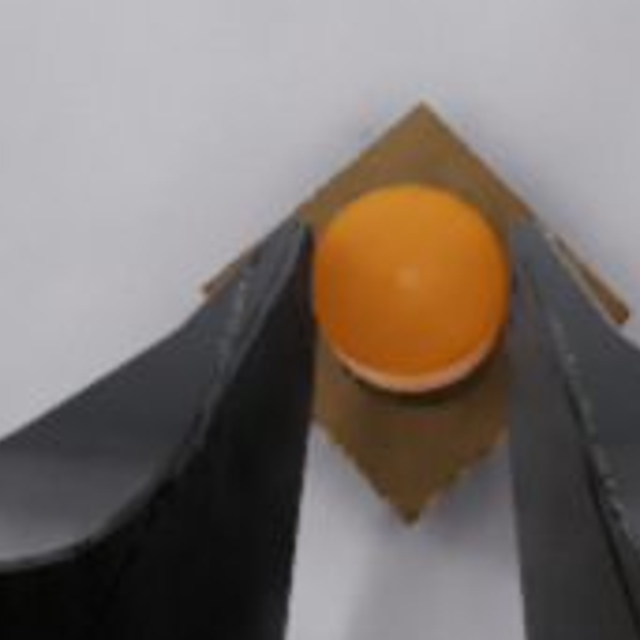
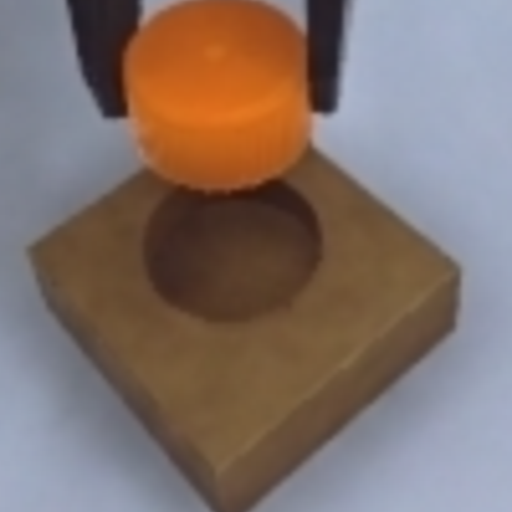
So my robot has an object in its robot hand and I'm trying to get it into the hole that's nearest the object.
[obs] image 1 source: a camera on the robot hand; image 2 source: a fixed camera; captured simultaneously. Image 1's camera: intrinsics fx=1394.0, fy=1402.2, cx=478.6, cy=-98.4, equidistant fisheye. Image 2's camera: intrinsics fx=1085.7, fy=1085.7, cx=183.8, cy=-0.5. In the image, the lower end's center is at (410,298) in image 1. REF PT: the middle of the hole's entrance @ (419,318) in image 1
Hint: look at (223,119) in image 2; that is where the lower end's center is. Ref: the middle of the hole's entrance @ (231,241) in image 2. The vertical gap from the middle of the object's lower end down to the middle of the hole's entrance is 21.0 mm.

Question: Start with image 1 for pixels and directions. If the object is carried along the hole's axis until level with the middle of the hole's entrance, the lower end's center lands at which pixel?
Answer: (412,335)
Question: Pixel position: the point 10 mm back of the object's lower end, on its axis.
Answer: (407,279)
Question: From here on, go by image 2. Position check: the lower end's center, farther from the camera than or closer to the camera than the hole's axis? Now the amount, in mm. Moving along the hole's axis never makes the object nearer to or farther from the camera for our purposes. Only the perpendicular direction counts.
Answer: 2.0 mm farther
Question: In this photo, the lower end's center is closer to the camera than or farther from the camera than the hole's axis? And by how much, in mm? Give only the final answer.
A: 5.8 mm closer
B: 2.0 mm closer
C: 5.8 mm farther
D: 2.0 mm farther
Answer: D
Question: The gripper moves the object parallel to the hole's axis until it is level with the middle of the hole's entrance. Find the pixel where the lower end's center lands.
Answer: (238,226)
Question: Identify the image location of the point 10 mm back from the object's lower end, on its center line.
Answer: (216,58)
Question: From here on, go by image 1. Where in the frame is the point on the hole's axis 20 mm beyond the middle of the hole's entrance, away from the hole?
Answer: (418,281)
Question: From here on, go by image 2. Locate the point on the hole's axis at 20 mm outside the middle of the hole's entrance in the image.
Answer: (215,139)
